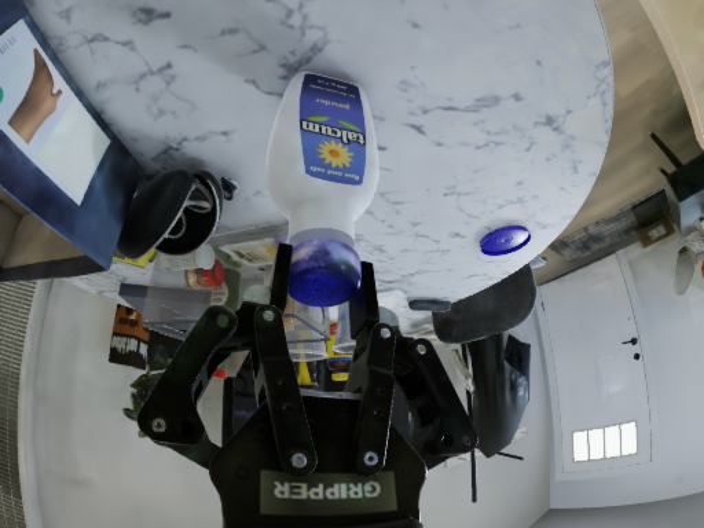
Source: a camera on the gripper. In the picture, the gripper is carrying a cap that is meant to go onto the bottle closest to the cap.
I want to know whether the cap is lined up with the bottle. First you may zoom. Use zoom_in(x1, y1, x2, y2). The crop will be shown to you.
zoom_in(250, 190, 390, 330)
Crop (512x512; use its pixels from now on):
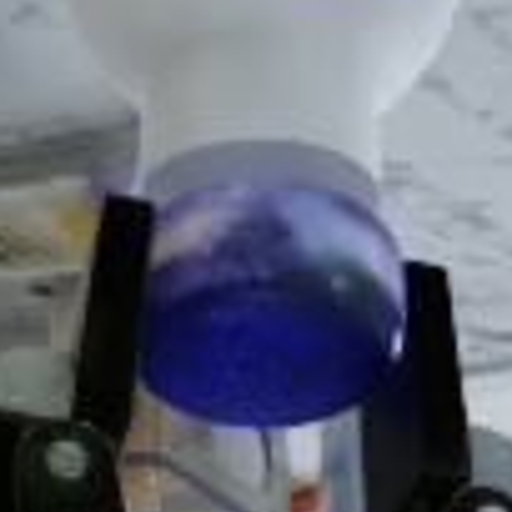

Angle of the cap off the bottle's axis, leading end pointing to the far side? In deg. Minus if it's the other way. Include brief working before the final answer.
If it were straight, the cap would be seen about 65° from end-on
It's seen about 51° from end-on
Its back end leans 65 - 51 = 14° to the near side, so its leading end points to the far side
Final answer: 14
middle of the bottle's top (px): [258, 203]
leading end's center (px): [263, 270]
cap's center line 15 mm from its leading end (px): [262, 356]
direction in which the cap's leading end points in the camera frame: [-0.04, -0.78, 0.62]
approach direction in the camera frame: [-0.04, -0.91, 0.42]
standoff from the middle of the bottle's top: 10.6 mm
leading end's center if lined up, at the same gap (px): [258, 268]
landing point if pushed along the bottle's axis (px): [263, 206]
